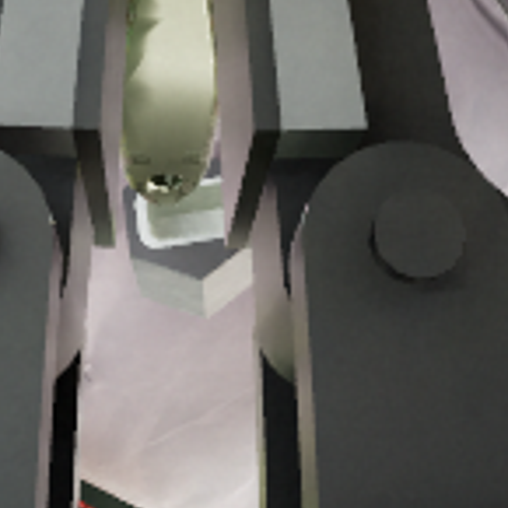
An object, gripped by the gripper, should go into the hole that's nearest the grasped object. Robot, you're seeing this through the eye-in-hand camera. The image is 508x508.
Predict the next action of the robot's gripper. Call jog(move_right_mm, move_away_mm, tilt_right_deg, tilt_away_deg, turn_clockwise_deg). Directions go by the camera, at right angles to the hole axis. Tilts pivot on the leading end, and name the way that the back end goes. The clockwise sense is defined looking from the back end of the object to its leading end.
jog(4.1, 2.8, -4, 4, -7)
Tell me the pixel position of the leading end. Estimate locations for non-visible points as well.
[164, 189]
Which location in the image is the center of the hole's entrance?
[190, 211]
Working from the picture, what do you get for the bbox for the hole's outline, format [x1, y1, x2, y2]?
[143, 181, 238, 242]
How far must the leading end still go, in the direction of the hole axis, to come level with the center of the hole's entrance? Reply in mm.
16 mm
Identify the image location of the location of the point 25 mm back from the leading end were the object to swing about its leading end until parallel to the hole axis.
[151, 111]
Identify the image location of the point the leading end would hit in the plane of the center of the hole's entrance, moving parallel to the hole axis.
[170, 228]
